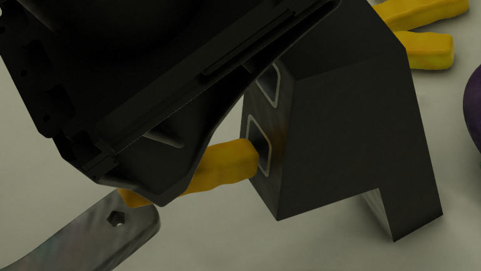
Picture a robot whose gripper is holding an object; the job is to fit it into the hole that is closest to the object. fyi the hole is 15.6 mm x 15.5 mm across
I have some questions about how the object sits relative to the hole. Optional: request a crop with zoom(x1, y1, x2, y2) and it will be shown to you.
zoom(170, 80, 290, 200)
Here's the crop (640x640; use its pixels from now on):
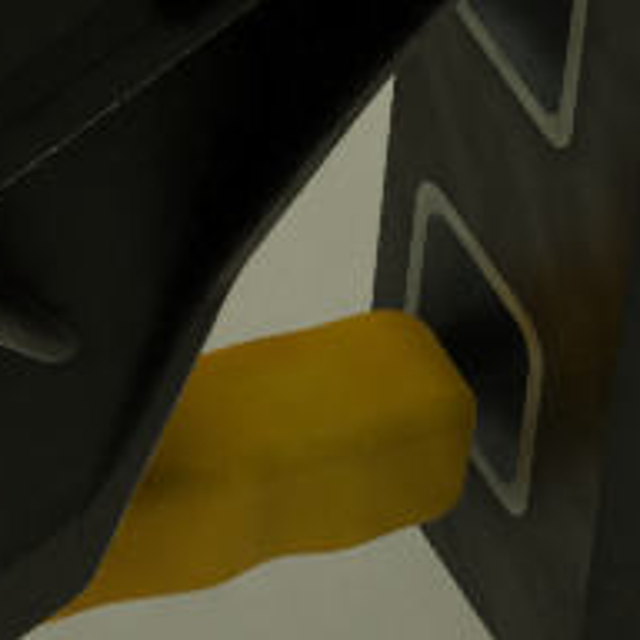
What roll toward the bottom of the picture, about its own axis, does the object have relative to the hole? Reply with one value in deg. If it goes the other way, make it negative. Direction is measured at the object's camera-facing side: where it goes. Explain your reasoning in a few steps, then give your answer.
Across its leading end, its midline runs from [413, 358] to [481, 457]
Matched to the hole, that would run from [413, 357] to [480, 458]
So it's rolled about 1° toward the top of the picture
So: -1
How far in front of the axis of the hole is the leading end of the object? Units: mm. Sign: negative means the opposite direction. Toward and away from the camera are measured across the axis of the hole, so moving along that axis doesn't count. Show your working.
Leading end at [447, 407], hole at [471, 347]
Gap along the axis ≈ 2.1 mm
Pushed straight in, it lands at [473, 399]
Its miss has a component of 13.6 px away from the viewer
Scale that way ≈ 5.31 px/mm
Offset = 13.6 / 5.31 = 2.6 mm
So: -2.6
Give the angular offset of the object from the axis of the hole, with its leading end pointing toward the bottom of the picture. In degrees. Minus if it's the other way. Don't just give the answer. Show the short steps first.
Leading end at [447, 407]
20 mm back along its center line: [190, 471]
If it were straight, that would be at [189, 489]
The difference has a component of 16.6 px toward the top of the picture
At about 14.61 px/mm, that's 16.6 / 14.61 = 1.1 mm
Its tail end leans asin(1.1 / 20) = 3° that way, so its leading end points toward the bottom of the picture
So: 3
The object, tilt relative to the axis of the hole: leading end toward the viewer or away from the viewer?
Away
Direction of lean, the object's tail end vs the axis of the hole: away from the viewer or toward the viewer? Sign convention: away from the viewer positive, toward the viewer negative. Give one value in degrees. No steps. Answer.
-3
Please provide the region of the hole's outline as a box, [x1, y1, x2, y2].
[412, 194, 532, 500]
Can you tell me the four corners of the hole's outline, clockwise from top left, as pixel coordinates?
[429, 194], [532, 343], [513, 500], [412, 352]
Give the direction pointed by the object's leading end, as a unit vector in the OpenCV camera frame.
[0.89, -0.21, 0.41]
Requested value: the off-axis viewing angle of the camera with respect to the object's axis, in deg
65 degrees
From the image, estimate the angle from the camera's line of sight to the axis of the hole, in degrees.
68 degrees
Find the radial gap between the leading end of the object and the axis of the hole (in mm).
4.3 mm
